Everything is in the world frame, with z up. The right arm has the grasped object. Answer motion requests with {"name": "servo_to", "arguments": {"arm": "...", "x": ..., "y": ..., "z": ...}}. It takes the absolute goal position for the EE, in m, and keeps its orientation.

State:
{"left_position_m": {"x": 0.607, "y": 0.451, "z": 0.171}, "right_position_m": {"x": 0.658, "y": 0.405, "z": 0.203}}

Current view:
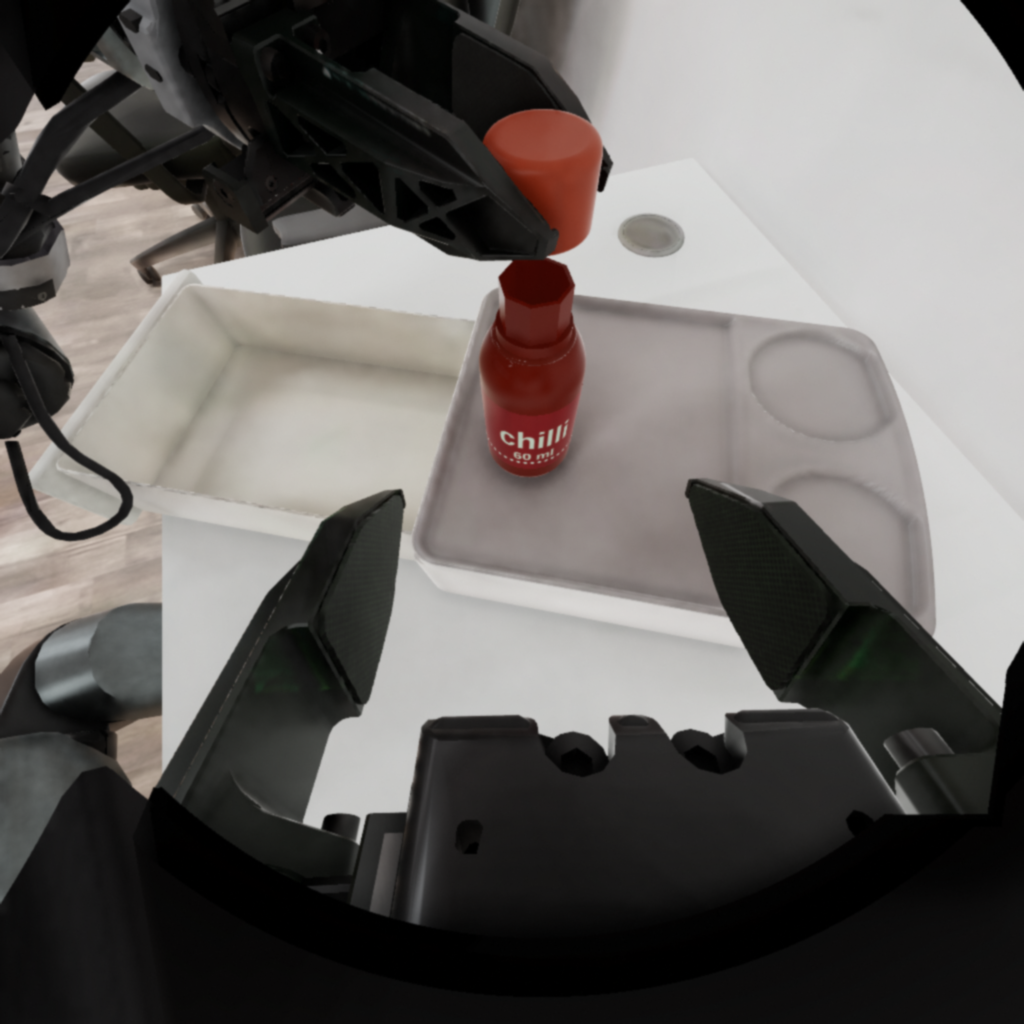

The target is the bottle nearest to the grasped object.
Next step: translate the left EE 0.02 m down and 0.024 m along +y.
{"name": "servo_to", "arguments": {"arm": "left", "x": 0.607, "y": 0.475, "z": 0.151}}
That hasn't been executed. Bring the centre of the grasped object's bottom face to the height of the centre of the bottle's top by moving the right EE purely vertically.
{"name": "servo_to", "arguments": {"arm": "right", "x": 0.658, "y": 0.405, "z": 0.187}}
